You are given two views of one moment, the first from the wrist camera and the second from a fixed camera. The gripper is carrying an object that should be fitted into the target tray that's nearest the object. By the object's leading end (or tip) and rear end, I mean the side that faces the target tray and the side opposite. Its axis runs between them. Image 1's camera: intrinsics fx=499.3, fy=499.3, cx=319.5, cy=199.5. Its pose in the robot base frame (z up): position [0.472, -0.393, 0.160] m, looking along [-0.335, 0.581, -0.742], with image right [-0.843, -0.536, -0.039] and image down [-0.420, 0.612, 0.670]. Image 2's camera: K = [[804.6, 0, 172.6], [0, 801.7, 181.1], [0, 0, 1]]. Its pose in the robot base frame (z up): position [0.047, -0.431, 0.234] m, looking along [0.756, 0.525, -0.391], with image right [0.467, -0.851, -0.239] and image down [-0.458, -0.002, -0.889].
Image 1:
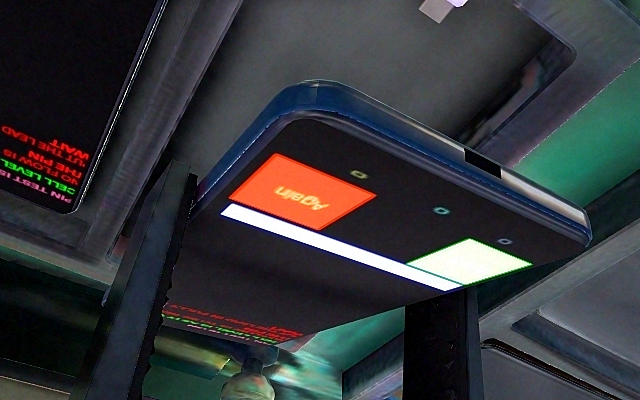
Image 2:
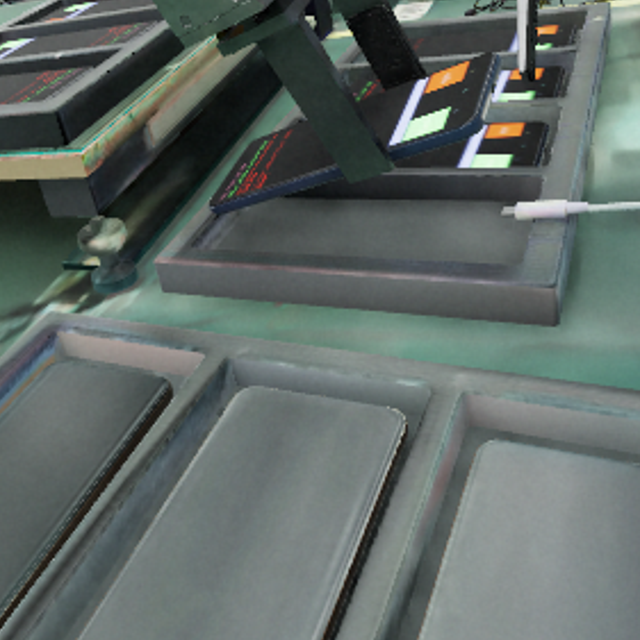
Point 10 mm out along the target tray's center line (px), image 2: (359, 196)
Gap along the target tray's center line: 39.6 mm
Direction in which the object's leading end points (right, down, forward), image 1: [0.10, -0.87, 0.48]

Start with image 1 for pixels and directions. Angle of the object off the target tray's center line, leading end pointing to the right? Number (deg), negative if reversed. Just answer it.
1

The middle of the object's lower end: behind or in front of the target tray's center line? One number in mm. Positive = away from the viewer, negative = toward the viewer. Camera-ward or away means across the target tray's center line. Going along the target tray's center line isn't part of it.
0.5
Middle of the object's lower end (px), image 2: (350, 145)
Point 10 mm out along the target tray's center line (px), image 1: (293, 196)

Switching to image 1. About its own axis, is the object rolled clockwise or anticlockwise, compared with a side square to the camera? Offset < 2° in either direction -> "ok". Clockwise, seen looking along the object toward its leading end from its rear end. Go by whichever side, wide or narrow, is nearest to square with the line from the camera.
Clockwise
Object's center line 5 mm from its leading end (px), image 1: (275, 277)
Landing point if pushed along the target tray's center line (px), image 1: (288, 178)

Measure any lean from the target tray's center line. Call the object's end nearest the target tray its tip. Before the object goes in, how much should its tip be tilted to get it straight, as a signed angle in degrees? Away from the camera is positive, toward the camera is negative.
+19°
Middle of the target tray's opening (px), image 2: (362, 212)
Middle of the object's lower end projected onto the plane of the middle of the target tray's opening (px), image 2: (361, 210)
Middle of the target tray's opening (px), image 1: (295, 178)

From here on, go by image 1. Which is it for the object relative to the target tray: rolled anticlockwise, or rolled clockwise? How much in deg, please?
Clockwise, 1°

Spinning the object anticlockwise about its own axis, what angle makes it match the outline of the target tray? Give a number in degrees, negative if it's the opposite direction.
1
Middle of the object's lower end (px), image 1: (277, 261)

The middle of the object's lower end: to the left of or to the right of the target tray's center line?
Left

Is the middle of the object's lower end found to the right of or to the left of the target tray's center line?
Left
